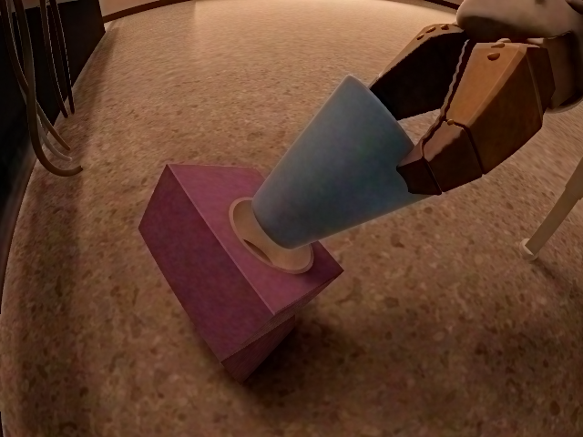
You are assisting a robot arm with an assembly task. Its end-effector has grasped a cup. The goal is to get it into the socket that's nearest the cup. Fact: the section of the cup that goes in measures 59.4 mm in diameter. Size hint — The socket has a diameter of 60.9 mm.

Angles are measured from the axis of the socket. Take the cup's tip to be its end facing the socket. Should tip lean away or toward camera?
away
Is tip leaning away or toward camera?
toward
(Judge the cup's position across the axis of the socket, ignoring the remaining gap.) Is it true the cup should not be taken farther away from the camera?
No
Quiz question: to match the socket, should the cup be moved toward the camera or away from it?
Away from it
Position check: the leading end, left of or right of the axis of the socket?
Left
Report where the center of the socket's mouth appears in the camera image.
(273, 232)
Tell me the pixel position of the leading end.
(273, 223)
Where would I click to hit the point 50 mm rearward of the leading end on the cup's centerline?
(336, 175)
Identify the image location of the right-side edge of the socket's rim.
(309, 261)
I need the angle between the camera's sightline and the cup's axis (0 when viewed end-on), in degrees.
66°
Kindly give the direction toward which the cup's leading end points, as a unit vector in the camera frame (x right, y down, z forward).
[-0.75, 0.56, 0.35]
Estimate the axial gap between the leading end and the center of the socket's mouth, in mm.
6.9 mm
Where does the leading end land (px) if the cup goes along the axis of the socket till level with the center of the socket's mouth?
(267, 230)
